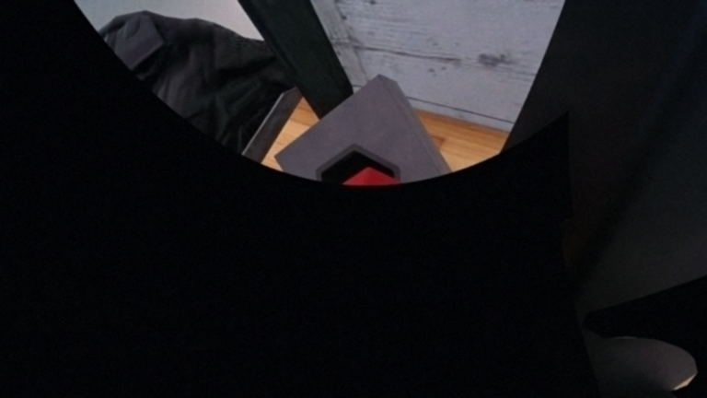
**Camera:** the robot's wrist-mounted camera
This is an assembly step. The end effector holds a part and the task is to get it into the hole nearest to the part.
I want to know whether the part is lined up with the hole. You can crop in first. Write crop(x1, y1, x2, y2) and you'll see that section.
crop(290, 70, 510, 290)
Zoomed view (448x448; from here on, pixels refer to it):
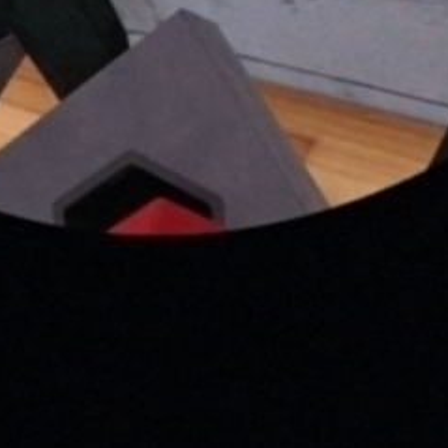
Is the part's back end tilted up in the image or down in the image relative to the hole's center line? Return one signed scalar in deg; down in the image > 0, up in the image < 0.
2
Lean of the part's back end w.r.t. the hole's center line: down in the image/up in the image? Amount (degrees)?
down, 2°
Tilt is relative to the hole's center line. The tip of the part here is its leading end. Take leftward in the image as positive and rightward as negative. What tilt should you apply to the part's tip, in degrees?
-13°
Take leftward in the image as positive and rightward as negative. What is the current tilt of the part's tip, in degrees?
13°
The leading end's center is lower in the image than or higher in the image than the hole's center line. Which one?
lower
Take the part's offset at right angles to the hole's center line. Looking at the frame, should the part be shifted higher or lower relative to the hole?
Higher
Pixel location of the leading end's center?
(167, 285)
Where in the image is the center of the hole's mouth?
(137, 251)
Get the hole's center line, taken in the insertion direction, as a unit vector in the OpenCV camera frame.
[0.32, -0.24, 0.91]
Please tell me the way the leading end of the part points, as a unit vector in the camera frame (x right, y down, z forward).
[0.09, -0.29, 0.95]
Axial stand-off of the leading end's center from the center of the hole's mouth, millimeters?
17 mm
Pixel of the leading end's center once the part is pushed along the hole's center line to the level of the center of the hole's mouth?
(184, 267)
